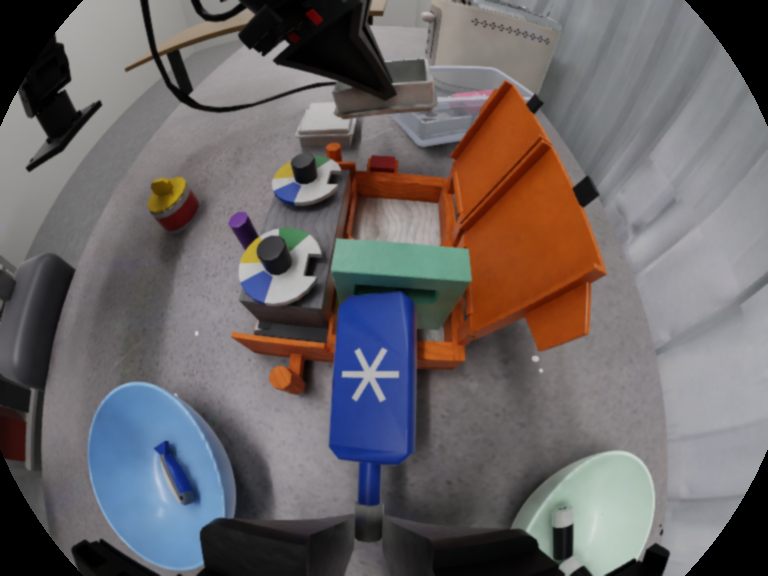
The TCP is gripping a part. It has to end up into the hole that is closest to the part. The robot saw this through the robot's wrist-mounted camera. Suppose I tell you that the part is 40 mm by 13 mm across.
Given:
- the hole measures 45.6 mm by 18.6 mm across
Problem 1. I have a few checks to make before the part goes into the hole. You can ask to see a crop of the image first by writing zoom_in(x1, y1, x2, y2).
zoom_in(190, 156, 610, 576)
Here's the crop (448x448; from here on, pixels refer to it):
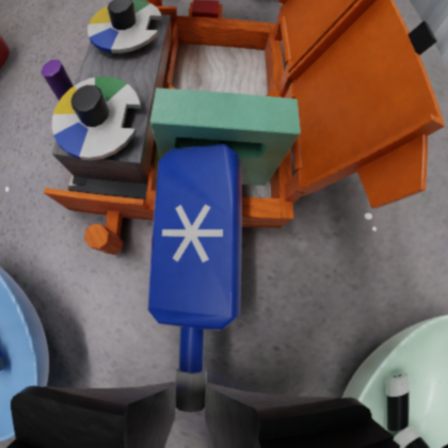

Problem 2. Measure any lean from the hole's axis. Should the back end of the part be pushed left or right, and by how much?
Left, 2°

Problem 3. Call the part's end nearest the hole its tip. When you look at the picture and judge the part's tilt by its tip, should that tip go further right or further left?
The tip should go further right.

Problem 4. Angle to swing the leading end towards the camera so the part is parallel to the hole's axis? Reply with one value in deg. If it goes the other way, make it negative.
-1

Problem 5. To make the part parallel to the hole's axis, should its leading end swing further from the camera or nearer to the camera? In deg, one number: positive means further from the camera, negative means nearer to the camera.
1

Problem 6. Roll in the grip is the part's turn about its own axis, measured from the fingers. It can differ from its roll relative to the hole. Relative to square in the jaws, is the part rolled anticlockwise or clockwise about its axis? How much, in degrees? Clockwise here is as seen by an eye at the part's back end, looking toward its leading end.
Anticlockwise, 19°

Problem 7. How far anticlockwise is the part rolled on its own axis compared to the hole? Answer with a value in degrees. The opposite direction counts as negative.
19

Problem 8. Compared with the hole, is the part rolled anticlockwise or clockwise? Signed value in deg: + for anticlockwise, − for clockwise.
19

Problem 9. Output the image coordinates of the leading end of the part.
[200, 150]

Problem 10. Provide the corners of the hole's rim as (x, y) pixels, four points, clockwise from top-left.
[172, 136], [268, 143], [260, 158], [174, 152]

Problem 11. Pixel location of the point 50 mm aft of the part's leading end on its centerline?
[195, 252]

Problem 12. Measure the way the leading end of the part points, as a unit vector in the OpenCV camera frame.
[0.03, -0.91, 0.42]

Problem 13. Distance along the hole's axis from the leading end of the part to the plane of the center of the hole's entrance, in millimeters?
1.3 mm

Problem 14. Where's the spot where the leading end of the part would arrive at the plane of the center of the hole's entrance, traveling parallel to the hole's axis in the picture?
[200, 147]

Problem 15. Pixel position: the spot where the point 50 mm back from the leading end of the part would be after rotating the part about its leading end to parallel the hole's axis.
[192, 252]
